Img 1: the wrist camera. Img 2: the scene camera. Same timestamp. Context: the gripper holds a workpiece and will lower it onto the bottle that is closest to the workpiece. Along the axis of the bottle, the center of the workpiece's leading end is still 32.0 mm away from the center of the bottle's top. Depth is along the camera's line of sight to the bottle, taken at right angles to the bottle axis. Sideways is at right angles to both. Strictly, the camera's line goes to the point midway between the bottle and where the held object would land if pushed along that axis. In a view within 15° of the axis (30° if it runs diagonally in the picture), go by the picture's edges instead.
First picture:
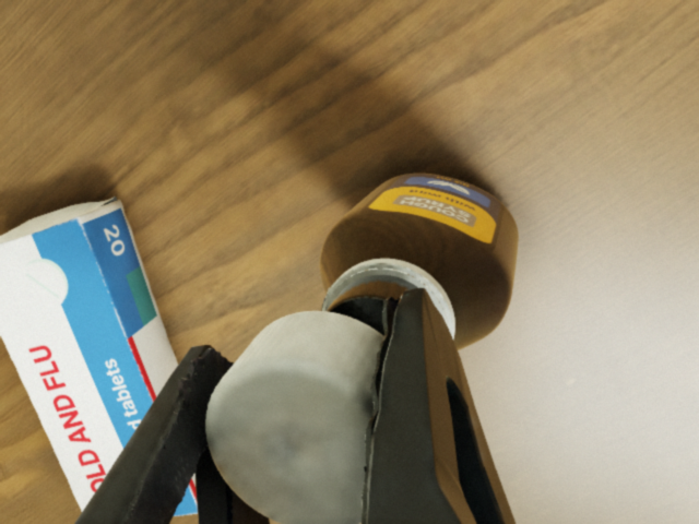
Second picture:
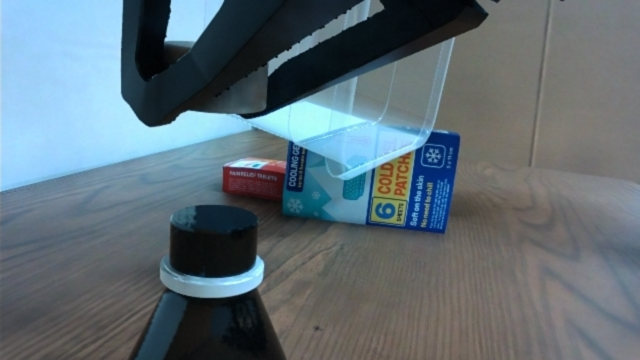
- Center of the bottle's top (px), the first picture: [370, 353]
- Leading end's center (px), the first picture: [329, 395]
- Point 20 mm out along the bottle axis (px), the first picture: [346, 398]
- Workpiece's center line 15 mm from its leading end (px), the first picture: [297, 449]
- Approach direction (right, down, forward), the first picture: [0.25, -0.29, 0.93]
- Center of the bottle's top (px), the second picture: [215, 216]
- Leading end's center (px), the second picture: [212, 102]
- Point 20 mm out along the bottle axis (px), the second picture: [219, 148]
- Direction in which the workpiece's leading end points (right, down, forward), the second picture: [-0.11, 0.94, 0.31]
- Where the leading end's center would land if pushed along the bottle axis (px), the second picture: [207, 210]
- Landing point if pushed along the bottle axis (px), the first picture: [372, 324]
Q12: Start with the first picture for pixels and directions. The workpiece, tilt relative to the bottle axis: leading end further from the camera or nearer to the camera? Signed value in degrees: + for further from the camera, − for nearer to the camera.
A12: -5
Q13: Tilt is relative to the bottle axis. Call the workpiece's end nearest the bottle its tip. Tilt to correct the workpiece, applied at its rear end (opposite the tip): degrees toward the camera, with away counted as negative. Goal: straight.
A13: 5°
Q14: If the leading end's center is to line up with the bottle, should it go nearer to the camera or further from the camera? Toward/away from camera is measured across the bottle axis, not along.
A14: Further
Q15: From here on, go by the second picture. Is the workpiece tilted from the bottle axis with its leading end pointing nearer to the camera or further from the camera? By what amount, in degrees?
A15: Further, 5°
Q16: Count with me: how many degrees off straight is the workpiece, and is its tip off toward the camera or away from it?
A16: 5 degrees, away from the camera.
